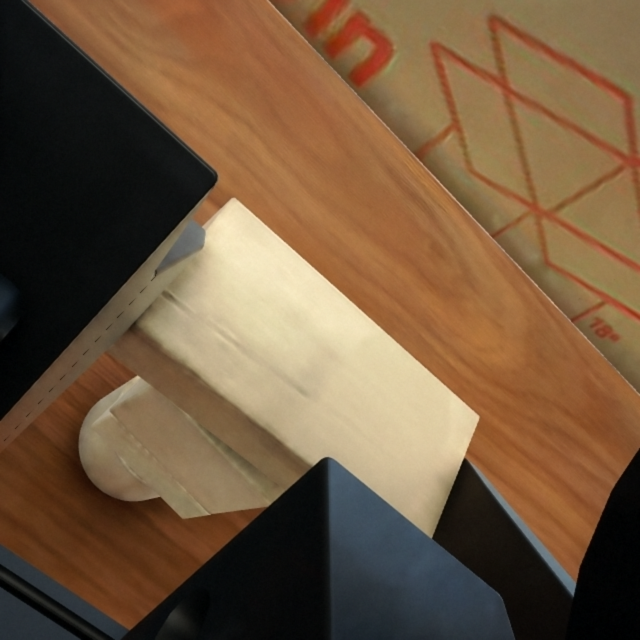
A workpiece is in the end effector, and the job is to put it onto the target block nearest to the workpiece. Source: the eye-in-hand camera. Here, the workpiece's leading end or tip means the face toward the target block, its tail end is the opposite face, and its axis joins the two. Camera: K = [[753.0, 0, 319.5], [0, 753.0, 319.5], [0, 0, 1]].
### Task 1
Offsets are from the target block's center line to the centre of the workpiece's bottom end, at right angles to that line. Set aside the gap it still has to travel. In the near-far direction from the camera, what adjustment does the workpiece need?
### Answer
Move it nearer the camera.
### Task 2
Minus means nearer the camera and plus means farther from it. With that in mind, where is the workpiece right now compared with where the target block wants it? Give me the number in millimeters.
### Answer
+2 mm
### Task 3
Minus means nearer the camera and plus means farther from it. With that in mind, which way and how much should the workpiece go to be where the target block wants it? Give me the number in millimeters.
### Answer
-2 mm
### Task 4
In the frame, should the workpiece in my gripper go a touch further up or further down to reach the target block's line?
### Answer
up
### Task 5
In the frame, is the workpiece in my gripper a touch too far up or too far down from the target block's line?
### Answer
down
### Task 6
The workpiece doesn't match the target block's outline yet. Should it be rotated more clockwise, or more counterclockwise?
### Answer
It should be rotated more clockwise.
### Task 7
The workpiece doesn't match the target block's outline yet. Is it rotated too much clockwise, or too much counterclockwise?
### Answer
It's rotated too much counterclockwise.
